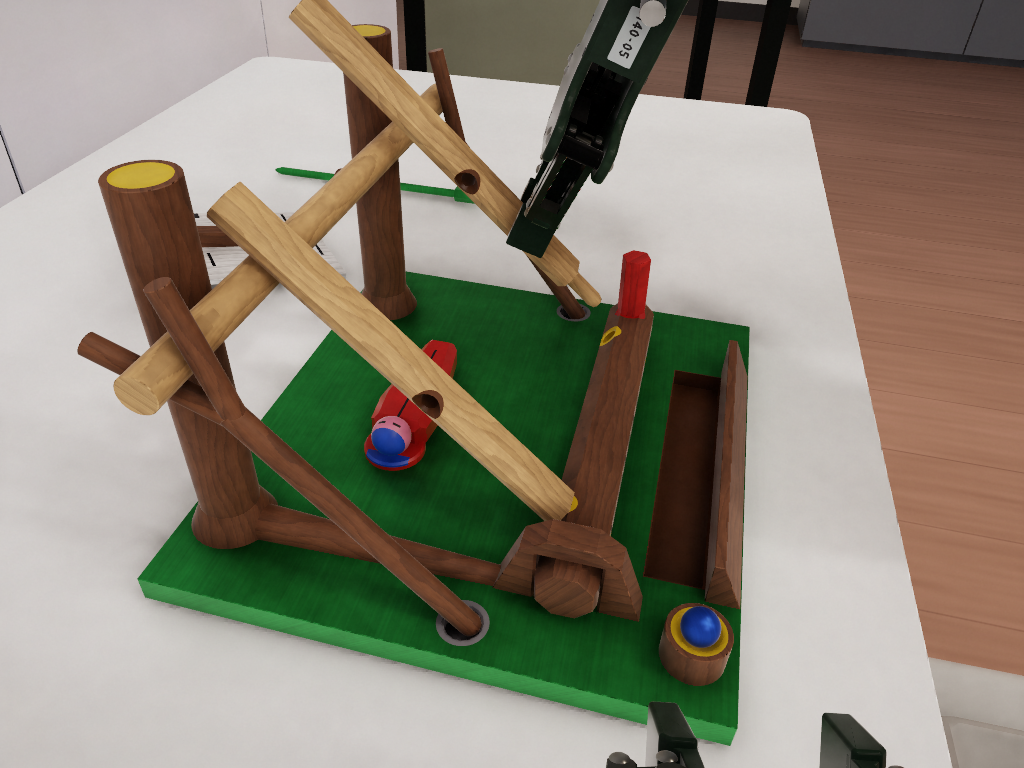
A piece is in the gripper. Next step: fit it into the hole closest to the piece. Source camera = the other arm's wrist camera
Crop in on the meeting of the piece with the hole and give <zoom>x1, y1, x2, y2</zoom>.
<zoom>540, 250, 670, 380</zoom>
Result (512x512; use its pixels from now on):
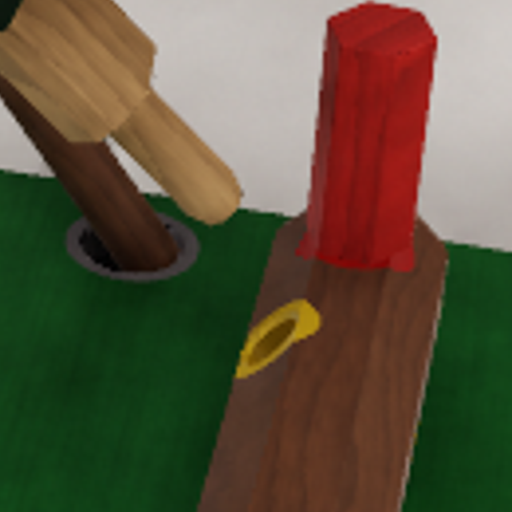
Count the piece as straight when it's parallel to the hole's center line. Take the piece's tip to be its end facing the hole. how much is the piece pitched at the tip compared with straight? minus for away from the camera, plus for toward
-8°
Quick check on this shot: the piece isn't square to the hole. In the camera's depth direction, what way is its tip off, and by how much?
Away from the camera, 8°
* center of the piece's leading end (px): (225, 208)
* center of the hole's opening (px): (269, 339)
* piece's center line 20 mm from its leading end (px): (125, 106)
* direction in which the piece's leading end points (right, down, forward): [0.68, 0.60, 0.42]
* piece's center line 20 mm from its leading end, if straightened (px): (122, 98)
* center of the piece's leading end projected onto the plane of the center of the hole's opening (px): (313, 301)
